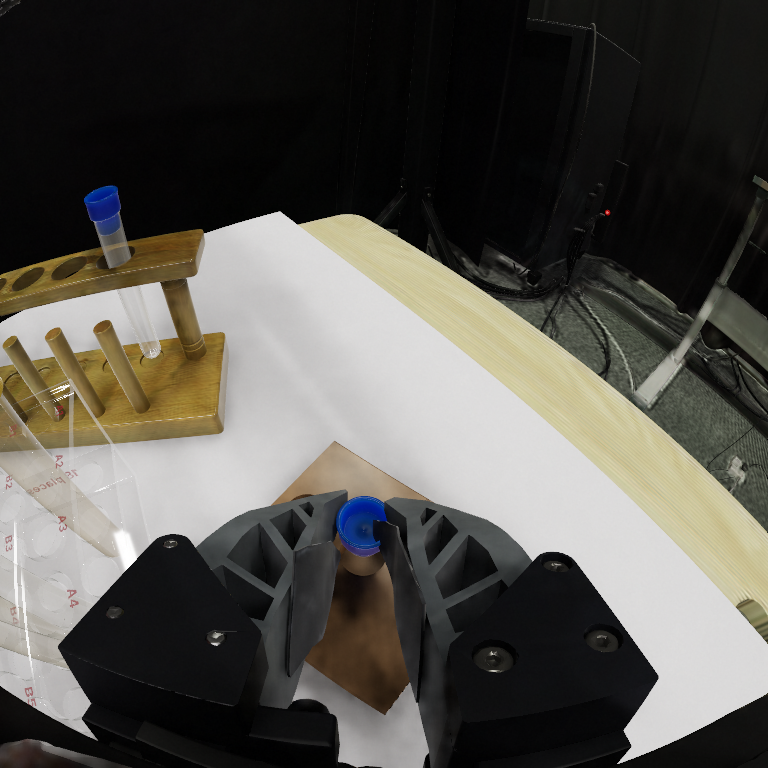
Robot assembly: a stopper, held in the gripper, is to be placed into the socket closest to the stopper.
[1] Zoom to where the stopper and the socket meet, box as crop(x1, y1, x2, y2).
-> crop(300, 490, 430, 620)
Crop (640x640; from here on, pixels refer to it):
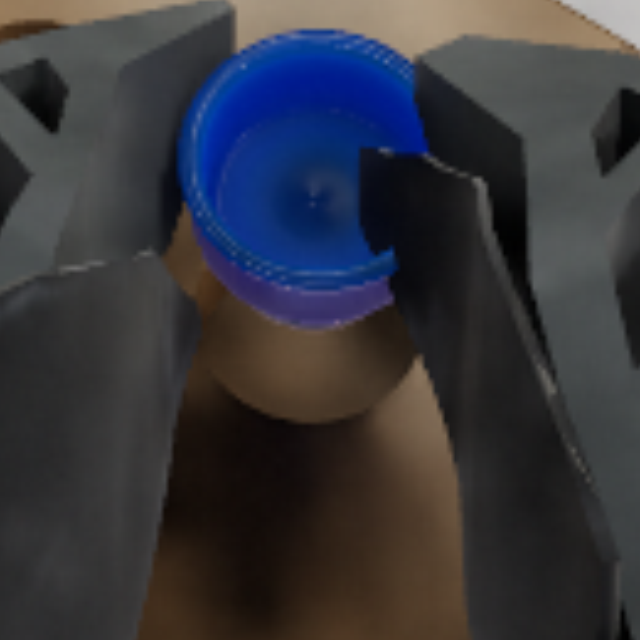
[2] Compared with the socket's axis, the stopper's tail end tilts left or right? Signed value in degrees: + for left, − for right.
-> -0.2
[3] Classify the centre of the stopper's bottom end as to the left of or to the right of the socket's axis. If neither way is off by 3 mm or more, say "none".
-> none
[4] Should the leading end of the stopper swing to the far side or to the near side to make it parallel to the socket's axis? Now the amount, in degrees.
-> 3.6° to the near side
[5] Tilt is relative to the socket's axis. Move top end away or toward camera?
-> away
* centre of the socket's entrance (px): [309, 313]
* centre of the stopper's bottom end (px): [312, 253]
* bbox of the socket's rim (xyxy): [193, 208, 426, 421]
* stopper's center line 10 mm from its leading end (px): [316, 207]
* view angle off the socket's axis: 19.2°
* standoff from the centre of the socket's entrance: 15 mm
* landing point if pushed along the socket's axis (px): [308, 325]
